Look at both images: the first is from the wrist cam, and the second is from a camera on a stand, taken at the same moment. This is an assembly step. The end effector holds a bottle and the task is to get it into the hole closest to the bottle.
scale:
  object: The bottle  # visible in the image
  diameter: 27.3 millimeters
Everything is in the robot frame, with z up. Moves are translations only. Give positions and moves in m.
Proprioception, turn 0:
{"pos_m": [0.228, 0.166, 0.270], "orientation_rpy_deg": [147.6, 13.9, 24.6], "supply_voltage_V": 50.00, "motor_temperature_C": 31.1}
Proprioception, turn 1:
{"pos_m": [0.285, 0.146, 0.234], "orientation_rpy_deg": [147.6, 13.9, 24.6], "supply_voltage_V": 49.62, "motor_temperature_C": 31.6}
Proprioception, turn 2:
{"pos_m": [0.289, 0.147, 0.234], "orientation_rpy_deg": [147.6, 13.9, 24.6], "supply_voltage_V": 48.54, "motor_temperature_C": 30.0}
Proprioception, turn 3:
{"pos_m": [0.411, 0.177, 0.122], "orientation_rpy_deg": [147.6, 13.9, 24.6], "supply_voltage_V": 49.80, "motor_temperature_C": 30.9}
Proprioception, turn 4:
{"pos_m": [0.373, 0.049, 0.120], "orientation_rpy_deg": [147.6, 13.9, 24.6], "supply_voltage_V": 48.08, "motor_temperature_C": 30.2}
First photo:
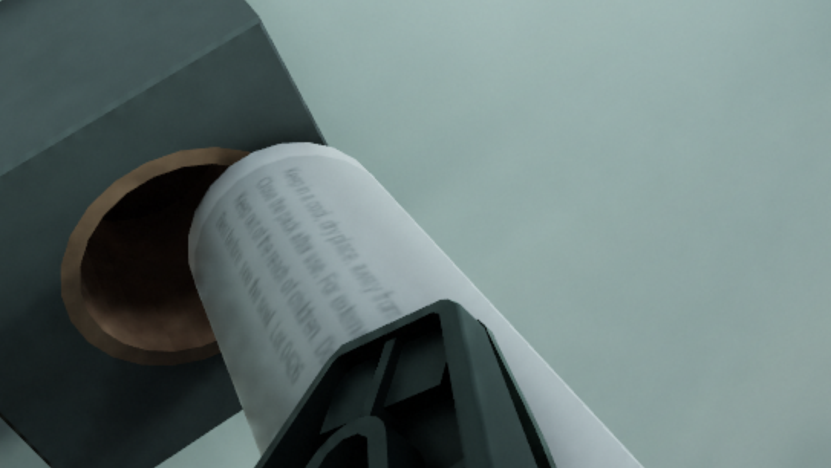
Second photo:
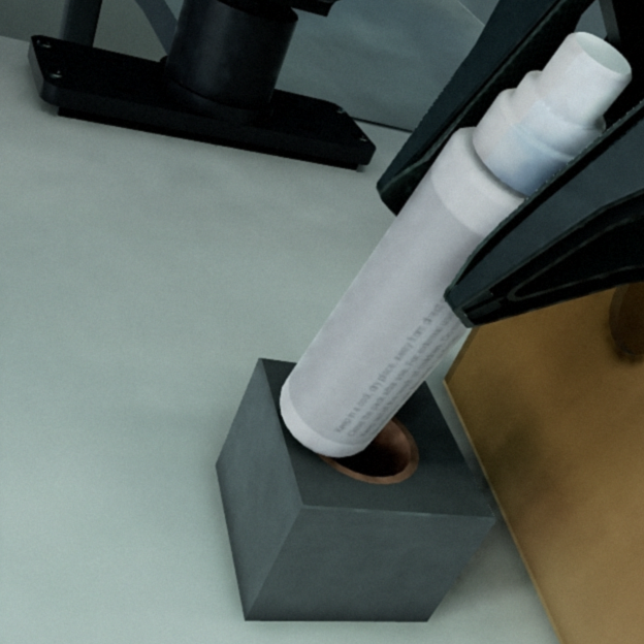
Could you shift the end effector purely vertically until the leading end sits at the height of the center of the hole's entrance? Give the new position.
[0.373, 0.049, 0.115]

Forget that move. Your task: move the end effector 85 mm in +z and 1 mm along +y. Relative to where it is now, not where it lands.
[0.000, 0.001, 0.085]
